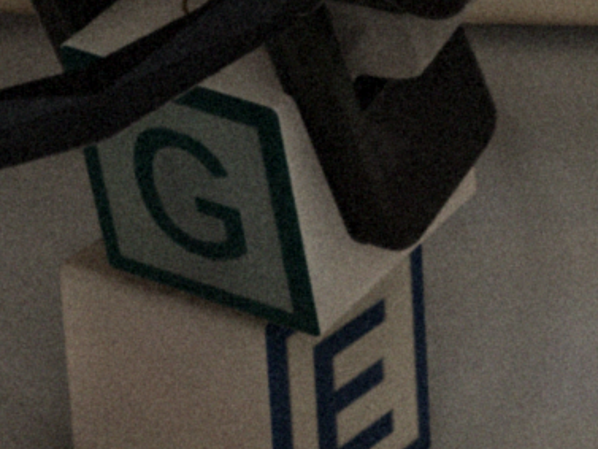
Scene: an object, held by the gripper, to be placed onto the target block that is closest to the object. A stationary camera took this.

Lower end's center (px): (293, 230)
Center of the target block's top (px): (239, 240)
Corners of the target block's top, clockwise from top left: (51, 262), (213, 161), (426, 218), (268, 326)
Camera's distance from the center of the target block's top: 50.4 cm
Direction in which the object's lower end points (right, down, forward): [0.16, 0.82, 0.55]
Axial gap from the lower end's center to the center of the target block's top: 6.0 mm
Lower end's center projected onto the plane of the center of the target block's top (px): (296, 278)
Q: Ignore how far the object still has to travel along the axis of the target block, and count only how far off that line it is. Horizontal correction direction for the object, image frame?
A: left
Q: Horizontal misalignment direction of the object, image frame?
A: right
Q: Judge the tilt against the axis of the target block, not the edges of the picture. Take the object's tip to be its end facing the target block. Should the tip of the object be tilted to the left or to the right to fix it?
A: The tip should be tilted to the left.
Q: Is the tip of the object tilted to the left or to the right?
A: The tip is tilted to the right.
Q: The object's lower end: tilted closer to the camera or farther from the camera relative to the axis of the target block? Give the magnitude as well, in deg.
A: 9° farther
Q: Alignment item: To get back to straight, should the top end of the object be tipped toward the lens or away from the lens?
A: The top end should be tipped 9° away from the lens.
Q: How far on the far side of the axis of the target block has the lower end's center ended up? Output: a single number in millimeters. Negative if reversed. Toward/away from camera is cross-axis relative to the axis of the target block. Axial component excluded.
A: -10.4
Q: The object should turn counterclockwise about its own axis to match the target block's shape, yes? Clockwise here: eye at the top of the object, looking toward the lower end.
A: Yes
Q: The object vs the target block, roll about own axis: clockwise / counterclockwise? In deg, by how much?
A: 3° clockwise
